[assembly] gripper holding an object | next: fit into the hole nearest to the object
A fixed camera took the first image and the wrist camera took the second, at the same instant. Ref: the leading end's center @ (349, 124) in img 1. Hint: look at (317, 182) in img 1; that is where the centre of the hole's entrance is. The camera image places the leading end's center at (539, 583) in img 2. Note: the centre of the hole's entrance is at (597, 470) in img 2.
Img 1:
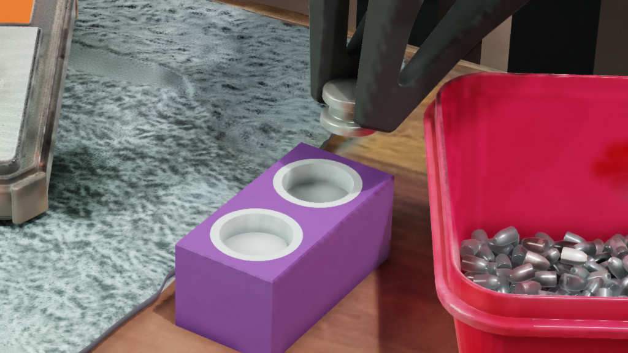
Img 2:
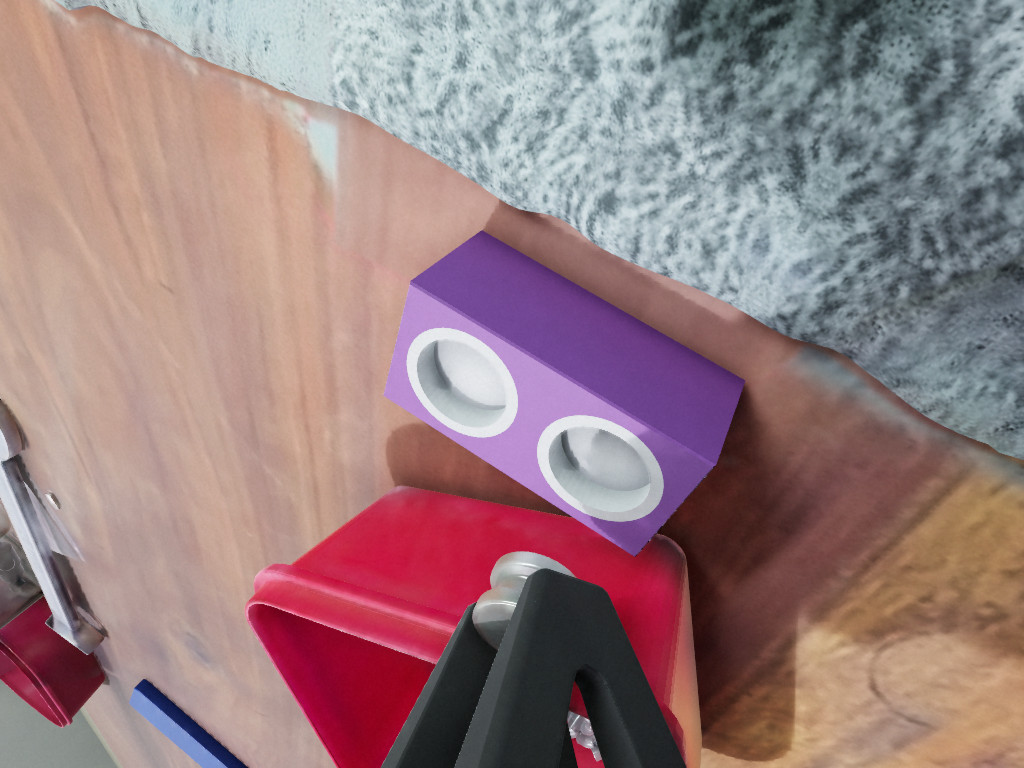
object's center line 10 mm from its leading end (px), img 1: (352, 92)
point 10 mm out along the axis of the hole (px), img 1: (318, 153)
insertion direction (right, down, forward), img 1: [-0.03, 0.84, 0.54]
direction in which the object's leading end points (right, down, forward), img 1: [-0.08, 0.89, 0.46]
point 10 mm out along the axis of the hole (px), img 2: (578, 505)
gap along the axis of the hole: 22 mm
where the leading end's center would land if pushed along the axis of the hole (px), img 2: (585, 500)
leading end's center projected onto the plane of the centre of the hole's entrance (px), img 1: (346, 190)
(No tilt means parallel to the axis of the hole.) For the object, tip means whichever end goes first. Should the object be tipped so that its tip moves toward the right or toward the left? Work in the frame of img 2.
Its tip should move toward the right.
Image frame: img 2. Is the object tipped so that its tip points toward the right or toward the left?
Its tip points toward the left.
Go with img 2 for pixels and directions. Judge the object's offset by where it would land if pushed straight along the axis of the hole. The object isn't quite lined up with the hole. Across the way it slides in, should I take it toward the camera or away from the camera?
toward
